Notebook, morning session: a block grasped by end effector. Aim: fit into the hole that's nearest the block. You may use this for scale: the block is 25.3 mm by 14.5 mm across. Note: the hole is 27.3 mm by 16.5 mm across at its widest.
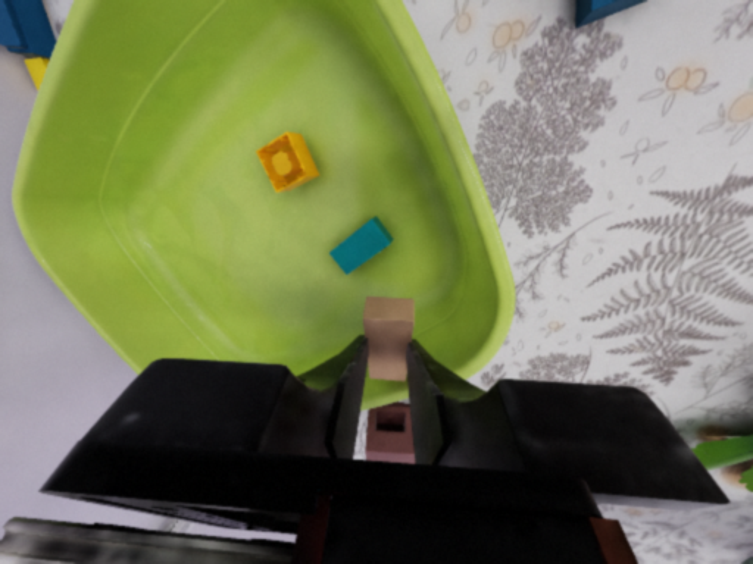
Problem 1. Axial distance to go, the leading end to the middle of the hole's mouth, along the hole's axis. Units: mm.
Can't tell exactly from this far: about 58 to 85 mm. A closer look would help.
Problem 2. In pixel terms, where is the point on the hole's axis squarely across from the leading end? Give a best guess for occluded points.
(392, 377)
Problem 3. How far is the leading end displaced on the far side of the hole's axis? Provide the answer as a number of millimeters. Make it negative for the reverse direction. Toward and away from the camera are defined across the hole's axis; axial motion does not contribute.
+5.3
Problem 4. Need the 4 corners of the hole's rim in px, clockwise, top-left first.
(375, 410), (405, 412), (405, 432), (374, 430)
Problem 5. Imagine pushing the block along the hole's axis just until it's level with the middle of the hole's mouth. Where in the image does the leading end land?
(387, 414)
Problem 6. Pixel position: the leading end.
(388, 370)
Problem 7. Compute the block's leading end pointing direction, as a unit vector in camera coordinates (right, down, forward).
[0.03, 0.67, 0.74]
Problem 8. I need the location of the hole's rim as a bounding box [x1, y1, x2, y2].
[374, 410, 405, 432]
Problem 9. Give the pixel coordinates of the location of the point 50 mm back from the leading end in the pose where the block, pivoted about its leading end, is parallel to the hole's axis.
(388, 324)
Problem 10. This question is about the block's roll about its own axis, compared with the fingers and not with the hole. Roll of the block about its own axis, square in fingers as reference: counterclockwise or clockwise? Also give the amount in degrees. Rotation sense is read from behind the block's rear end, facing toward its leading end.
Clockwise, 2 degrees
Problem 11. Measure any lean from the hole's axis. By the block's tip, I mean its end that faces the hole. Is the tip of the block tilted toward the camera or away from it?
away
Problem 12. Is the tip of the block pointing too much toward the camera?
No
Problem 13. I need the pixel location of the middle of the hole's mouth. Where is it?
(390, 421)
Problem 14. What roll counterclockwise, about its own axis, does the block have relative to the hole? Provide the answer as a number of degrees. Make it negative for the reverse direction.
-2
